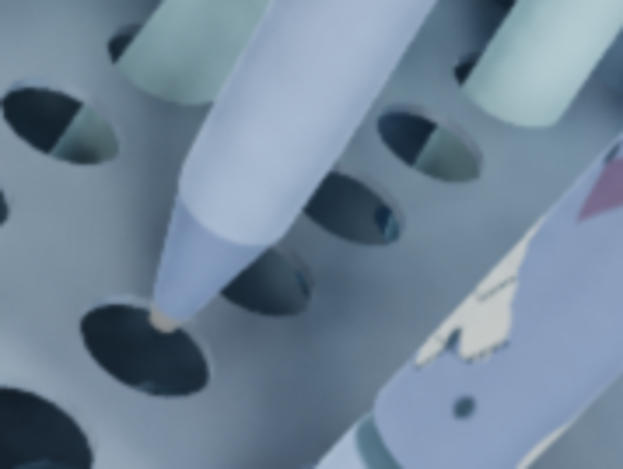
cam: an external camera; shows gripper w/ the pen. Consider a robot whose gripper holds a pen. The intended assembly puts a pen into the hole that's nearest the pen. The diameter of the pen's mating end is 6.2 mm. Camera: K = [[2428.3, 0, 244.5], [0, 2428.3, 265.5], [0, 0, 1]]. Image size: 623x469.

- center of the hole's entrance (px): (147, 345)
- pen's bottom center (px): (161, 322)
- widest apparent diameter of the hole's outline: 143 px
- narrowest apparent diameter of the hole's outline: 88 px
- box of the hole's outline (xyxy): [80, 296, 213, 397]
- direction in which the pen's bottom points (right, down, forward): [-0.42, 0.69, 0.59]
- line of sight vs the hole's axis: 52°
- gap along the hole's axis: 3 mm
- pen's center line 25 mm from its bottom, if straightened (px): (279, 83)
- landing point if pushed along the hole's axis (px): (148, 349)
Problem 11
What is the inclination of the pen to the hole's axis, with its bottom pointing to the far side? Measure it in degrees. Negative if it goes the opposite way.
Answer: +1
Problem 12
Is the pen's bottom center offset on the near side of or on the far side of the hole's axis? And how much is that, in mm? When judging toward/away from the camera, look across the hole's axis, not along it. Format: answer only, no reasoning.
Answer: 0 mm
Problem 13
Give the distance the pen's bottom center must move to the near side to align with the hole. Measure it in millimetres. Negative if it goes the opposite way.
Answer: 0
